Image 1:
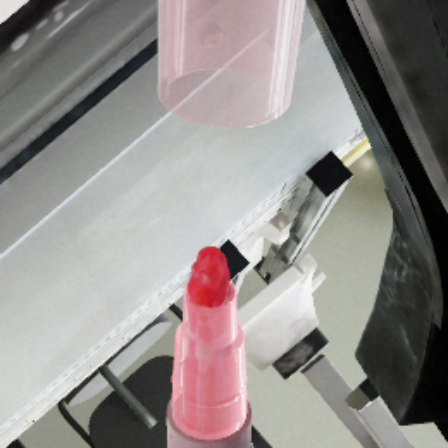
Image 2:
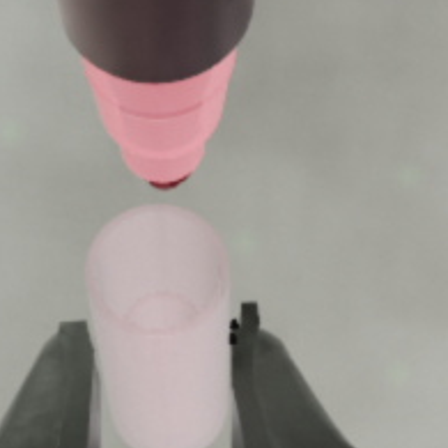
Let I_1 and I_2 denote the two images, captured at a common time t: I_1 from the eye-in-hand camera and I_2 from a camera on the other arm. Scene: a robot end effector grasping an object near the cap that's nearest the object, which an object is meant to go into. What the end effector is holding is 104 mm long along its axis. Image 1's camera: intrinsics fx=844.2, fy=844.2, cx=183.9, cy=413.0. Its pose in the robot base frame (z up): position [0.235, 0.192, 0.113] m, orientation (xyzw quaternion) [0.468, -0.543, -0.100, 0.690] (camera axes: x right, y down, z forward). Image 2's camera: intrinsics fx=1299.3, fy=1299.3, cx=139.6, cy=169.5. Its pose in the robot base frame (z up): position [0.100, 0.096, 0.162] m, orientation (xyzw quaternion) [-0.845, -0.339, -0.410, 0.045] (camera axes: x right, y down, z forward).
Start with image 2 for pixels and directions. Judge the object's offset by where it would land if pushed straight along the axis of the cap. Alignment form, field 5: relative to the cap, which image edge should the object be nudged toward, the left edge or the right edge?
Left edge
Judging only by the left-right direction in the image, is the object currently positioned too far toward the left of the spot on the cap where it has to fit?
No
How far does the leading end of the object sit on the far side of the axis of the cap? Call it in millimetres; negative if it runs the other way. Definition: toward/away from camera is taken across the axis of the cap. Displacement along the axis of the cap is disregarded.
0.6
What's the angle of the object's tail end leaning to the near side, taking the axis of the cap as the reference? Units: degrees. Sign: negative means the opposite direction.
3.3
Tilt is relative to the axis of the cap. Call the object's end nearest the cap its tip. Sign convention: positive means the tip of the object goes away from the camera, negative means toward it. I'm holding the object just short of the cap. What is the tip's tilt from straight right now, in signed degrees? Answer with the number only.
3.3
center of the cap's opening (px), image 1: (224, 95)
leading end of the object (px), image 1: (211, 248)
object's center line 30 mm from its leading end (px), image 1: (210, 431)
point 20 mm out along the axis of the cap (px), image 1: (210, 265)
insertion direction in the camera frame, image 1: [0.04, -0.68, -0.73]
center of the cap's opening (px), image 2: (156, 269)
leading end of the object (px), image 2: (167, 178)
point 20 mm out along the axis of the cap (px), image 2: (147, 165)
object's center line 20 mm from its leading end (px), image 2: (162, 51)
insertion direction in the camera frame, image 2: [0.05, 0.45, 0.89]
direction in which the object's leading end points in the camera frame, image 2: [0.03, 0.40, 0.92]
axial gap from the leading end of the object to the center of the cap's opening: 16.5 mm
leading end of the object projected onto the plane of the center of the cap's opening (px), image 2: (173, 261)
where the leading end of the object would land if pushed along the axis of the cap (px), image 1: (222, 103)
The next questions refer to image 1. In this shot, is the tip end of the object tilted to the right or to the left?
It's tilted to the left.
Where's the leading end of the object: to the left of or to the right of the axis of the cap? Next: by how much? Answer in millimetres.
left, 0.1 mm
